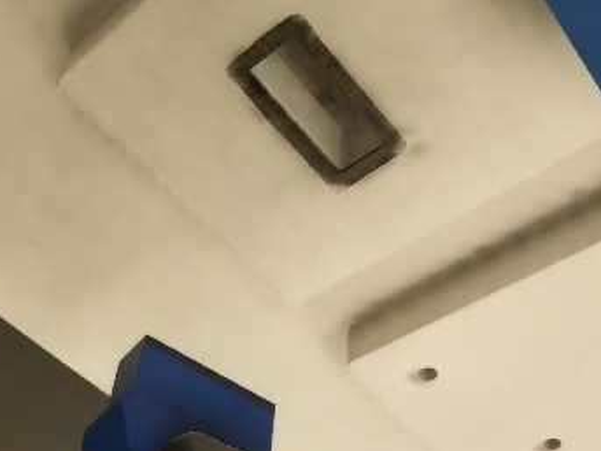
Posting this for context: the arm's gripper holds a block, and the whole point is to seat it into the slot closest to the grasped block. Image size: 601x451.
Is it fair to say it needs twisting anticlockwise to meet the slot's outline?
No
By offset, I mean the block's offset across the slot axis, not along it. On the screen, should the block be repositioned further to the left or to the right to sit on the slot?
It should be repositioned further to the right.
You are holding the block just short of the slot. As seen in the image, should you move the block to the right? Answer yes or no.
Yes
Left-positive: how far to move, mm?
-10.2 mm
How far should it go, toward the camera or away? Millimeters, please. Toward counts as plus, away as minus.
+16.0 mm
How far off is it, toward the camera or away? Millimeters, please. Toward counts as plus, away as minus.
-16.0 mm
